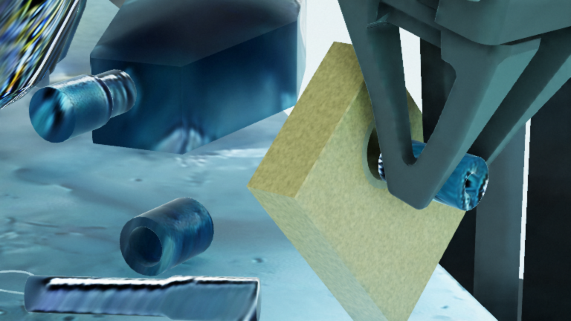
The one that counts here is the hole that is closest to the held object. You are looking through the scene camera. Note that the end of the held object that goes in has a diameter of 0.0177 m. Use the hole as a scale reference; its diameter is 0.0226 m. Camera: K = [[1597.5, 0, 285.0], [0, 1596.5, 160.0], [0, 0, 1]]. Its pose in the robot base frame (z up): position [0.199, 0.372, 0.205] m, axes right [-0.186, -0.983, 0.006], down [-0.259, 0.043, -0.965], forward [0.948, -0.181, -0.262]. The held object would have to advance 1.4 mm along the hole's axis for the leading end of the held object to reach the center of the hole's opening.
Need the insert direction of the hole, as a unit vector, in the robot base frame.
[0.77, 0.63, 0.00]
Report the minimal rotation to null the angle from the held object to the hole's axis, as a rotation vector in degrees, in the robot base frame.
[-2, 3, 3]
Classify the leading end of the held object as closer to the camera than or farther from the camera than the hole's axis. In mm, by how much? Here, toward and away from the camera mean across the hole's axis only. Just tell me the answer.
3 mm farther
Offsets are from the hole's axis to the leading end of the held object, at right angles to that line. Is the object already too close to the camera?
No
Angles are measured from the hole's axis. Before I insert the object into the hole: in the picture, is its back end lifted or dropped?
Dropped
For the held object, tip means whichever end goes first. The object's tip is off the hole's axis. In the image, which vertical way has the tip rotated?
Up
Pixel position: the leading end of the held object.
x=393, y=159
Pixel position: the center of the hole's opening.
x=387, y=147
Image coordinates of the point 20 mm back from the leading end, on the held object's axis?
x=440, y=174
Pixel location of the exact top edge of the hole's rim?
x=394, y=113
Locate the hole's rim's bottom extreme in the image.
x=380, y=180
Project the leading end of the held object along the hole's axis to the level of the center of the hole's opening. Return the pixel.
x=390, y=158
